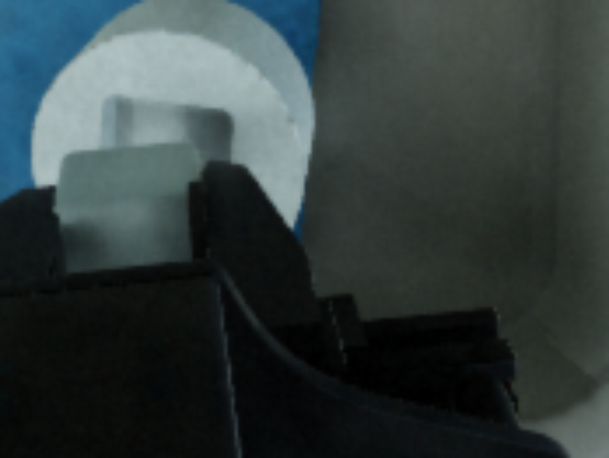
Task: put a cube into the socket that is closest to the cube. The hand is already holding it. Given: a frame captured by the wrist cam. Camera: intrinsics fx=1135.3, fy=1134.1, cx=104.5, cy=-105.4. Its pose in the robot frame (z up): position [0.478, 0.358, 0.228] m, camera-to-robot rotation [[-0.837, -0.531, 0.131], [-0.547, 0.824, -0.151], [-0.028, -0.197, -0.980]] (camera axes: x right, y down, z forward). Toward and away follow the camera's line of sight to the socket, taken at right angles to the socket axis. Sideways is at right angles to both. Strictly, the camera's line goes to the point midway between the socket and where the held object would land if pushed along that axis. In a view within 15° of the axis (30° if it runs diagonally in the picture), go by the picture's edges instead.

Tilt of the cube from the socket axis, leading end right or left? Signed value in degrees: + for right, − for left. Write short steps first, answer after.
Leading end at (136, 206)
20 mm back along its center line: (134, 261)
If it were straight, that would be at (110, 255)
The difference has a component of 24.5 px right
At about 6.22 px/mm, that's 24.5 / 6.22 = 3.9 mm
Its tail end leans asin(3.9 / 20) = 11° that way, so its leading end points left
So: -11
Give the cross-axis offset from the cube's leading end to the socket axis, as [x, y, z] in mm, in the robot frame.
[-1.4, 3.3, -1.3]
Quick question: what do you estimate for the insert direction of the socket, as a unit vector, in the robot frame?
[0.00, -0.38, -0.93]
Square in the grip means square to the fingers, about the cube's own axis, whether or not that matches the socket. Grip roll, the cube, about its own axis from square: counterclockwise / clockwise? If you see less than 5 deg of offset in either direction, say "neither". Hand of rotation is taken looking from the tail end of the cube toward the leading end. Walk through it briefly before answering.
Across its leading end, its midline runs from (69, 212) to (203, 200)
Square in the fingers, that would run from (69, 214) to (203, 199)
So it's rolled about 1° clockwise
So: neither
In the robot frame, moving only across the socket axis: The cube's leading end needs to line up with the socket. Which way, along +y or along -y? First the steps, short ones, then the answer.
Move right ≈ 1.1 mm, along [-1.00, -0.08, 0.03]
Move farther from the camera ≈ 3.7 mm, along [-0.09, 0.92, -0.38]
y: 1.1 × -0.08 + 3.7 × 0.92 = 3.3 mm
So: +y
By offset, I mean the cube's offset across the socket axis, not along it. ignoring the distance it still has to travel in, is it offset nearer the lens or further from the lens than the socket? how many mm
nearer the lens, 3.7 mm
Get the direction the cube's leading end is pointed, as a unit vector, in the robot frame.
[0.19, -0.31, -0.93]
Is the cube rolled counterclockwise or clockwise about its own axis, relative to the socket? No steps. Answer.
counterclockwise
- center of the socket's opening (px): (163, 166)
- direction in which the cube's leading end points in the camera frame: [0.04, -0.18, 0.98]
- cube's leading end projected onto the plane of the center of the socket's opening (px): (166, 148)
